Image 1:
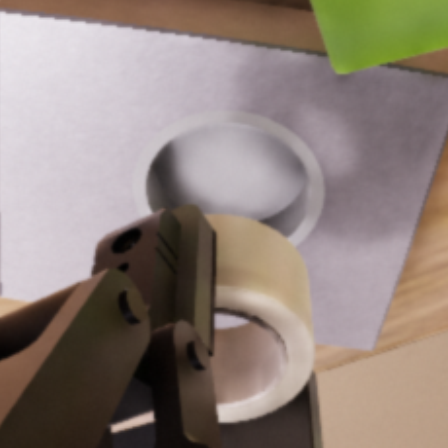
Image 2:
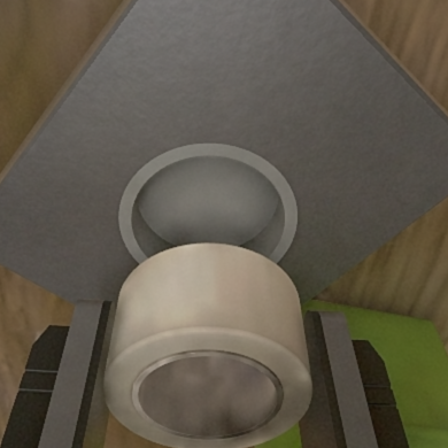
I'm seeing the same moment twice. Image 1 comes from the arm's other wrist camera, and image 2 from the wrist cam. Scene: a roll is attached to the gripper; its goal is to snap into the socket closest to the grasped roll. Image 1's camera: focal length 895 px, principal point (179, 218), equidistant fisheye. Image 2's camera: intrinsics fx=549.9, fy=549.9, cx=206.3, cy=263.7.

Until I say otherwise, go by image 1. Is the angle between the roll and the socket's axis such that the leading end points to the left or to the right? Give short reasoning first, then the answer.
Leading end at (217, 285)
20 mm back along its center line: (216, 350)
If it were straight, that would be at (211, 351)
The difference has a component of 4.9 px to the right
At about 4.96 px/mm, that's 4.9 / 4.96 = 1.0 mm
Its rear end leans asin(1.0 / 20) = 3° that way, so its leading end points to the left
Answer: left

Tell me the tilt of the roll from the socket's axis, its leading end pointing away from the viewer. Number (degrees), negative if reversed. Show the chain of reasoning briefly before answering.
If it were straight, the roll would be seen about 42° from end-on
It's seen about 42° from end-on
Its rear end leans 42 - 42 = 0°
Answer: 0

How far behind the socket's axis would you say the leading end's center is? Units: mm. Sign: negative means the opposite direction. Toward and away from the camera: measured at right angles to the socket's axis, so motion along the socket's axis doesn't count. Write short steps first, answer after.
Image 1: leading end at (217, 285), socket at (228, 193)
Image 2: leading end at (208, 310), socket at (208, 224)
Let g be the gap along the axis, d the offset away from image 1's camera, and s the offset to the right in image 1
s ≈ -0.4 mm
In image 1 it looks 20.2 mm out along the axis: 0.59 g + 0.81 d = 20.2
In image 2 it looks 18.9 mm out along the axis: 0.58 g - 0.5 d + 0.64 s = 18.9
Solving: g = 33.5 mm, d = 0.5 mm
Answer: 0.5
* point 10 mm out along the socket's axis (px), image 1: (225, 217)
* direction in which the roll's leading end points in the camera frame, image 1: [0.05, -0.61, 0.79]
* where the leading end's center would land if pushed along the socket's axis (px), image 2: (207, 222)
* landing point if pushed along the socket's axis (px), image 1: (226, 194)

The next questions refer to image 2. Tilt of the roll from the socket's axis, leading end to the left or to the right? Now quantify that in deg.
right, 1°
